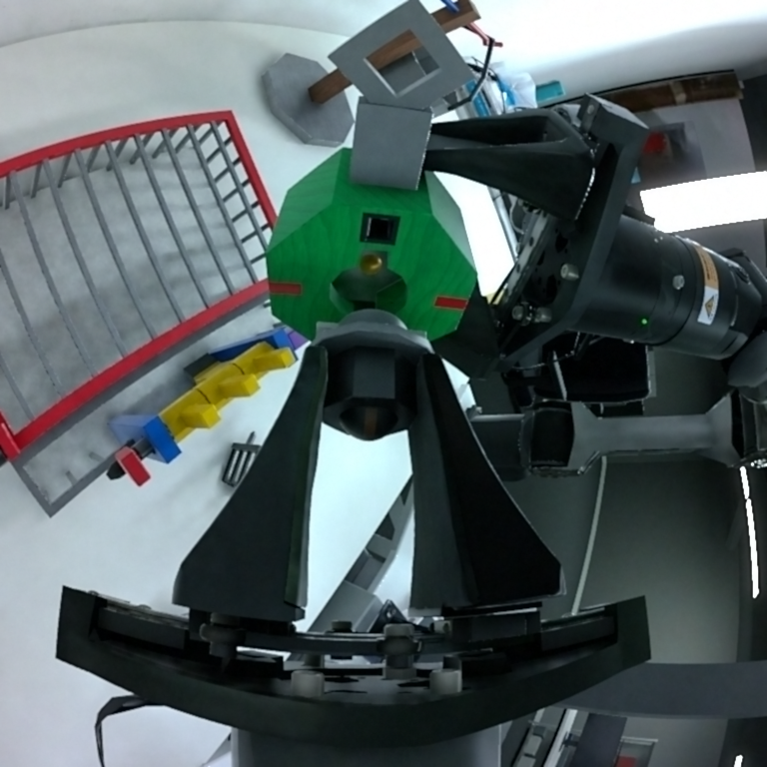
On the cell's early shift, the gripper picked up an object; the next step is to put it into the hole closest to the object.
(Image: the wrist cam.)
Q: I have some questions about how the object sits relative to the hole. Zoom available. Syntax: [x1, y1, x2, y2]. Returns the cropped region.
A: [210, 220, 480, 490]
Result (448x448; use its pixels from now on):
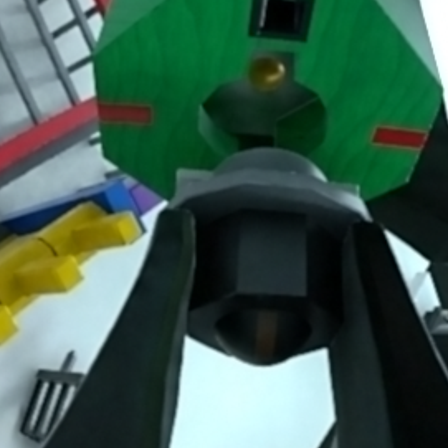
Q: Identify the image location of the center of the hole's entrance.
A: [264, 122]
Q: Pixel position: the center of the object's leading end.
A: [267, 182]
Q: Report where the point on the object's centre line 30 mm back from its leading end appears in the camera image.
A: [263, 320]
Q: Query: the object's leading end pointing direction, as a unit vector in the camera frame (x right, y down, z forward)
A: [0.01, -0.86, 0.50]
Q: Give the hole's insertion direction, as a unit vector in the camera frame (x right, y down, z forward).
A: [0.00, -0.84, 0.54]
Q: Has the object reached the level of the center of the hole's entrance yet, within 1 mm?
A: no
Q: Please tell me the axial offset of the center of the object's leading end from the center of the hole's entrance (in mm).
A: 9 mm
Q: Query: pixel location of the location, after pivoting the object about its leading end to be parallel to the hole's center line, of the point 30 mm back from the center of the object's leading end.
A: [265, 317]
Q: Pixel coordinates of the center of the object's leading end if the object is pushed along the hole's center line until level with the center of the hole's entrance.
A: [268, 150]
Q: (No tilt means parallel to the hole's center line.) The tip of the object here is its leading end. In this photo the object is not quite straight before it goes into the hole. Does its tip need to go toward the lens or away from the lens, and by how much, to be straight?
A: Away from the lens, 2°
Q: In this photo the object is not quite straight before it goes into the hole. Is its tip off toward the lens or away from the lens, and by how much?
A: Toward the lens, 2°
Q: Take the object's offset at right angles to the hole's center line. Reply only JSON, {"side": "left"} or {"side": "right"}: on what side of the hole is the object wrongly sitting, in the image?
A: {"side": "right"}
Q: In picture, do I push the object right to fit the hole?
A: No
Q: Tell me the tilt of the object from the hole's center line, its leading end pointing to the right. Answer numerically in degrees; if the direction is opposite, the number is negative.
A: 1
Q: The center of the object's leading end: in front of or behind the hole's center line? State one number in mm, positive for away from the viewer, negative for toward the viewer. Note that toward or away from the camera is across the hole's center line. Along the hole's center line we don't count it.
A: 8
